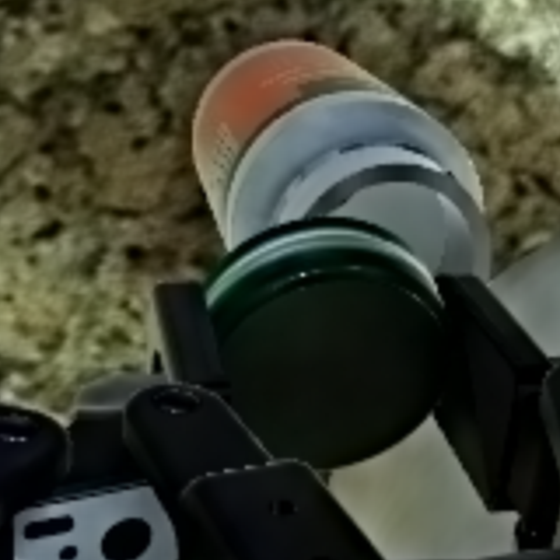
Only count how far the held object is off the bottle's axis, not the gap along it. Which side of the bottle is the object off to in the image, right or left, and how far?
Left, 17.2 mm

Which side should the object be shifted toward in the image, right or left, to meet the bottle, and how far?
Right, 17.2 mm

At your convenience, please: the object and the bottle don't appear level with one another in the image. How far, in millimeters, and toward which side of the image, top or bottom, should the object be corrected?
Toward the top, 2.7 mm

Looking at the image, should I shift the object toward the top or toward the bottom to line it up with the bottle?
Shift it toward the top of the image.

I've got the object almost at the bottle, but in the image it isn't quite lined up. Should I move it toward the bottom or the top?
top

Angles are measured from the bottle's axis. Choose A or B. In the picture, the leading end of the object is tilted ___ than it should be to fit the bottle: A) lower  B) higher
B
